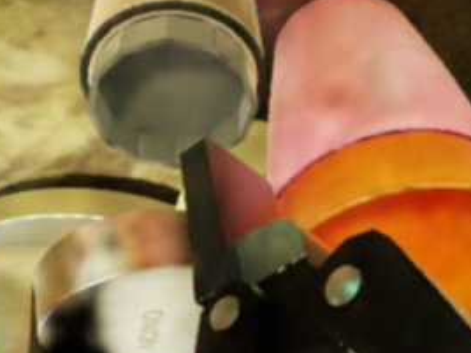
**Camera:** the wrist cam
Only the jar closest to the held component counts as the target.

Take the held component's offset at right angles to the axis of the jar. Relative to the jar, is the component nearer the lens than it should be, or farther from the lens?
Farther

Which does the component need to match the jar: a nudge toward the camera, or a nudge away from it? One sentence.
It needs a nudge toward the camera.

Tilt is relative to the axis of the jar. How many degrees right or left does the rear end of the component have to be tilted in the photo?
12.4° left.

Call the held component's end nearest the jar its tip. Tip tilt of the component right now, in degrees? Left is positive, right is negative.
+12.4°

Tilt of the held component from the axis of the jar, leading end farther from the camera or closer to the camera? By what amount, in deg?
1.2° closer

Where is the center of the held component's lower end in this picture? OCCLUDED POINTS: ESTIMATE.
[139, 274]

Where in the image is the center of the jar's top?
[171, 109]

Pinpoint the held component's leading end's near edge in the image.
[142, 208]

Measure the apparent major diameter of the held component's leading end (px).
211

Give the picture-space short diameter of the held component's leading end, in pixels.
112

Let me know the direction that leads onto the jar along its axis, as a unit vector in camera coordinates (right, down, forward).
[0.06, -0.76, 0.64]

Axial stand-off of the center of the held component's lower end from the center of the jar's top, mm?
32.0 mm

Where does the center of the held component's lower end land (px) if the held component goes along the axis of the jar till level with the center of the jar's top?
[148, 162]

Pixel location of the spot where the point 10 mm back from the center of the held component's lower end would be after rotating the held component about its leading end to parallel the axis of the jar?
[136, 316]
